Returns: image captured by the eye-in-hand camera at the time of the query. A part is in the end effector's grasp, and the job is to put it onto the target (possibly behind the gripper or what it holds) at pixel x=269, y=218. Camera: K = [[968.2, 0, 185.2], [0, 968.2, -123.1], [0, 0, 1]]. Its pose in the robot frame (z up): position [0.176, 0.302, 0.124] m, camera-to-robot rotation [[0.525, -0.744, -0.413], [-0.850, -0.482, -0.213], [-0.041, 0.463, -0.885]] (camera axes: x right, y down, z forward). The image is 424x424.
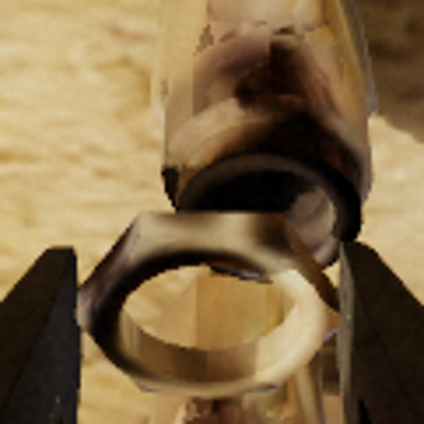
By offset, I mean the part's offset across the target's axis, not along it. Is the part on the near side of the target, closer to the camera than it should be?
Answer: No
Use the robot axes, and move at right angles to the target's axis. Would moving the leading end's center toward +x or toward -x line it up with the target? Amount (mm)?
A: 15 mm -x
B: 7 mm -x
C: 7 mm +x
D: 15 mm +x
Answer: C
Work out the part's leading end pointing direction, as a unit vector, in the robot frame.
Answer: [0.01, 0.04, -1.00]
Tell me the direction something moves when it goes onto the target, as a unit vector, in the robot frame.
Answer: [0.00, 0.00, -1.00]
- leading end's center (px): x=208, y=293
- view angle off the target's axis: 47°
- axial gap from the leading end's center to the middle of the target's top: 7 mm
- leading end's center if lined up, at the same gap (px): x=271, y=267
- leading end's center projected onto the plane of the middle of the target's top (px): x=209, y=244
